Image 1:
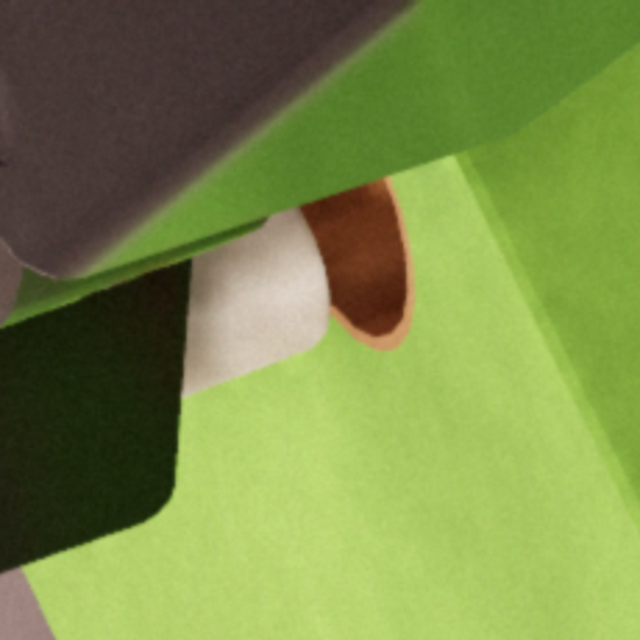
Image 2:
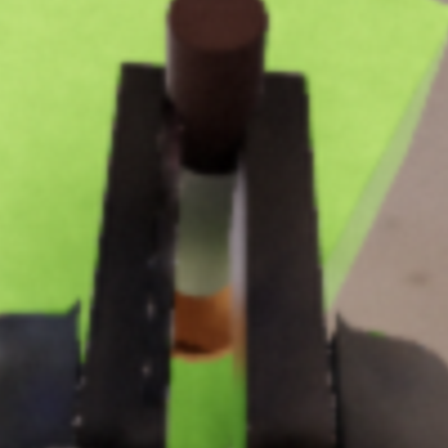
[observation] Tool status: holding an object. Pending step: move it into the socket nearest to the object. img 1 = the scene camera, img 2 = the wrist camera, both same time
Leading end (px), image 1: x=287, y=255
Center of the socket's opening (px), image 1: x=335, y=200
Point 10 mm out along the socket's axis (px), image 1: x=168, y=262
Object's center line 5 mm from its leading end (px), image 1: x=205, y=287
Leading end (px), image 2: x=197, y=262
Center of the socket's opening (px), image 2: x=193, y=295
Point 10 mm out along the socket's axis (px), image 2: x=200, y=251
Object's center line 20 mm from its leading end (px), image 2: x=208, y=167
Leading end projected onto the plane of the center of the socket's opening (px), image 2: x=195, y=273
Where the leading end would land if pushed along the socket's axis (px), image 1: x=333, y=239
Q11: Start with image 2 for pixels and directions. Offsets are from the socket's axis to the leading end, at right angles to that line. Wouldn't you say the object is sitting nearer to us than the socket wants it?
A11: No
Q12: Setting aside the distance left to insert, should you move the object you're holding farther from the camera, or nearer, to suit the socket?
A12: Nearer
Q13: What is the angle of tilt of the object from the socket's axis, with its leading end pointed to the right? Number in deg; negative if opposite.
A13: 1.0
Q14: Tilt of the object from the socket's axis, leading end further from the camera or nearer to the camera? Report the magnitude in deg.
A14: 0.9 degrees further
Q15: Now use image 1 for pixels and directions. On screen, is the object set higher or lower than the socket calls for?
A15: lower
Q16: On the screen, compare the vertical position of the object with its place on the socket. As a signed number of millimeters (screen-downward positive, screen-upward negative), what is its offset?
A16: +2 mm
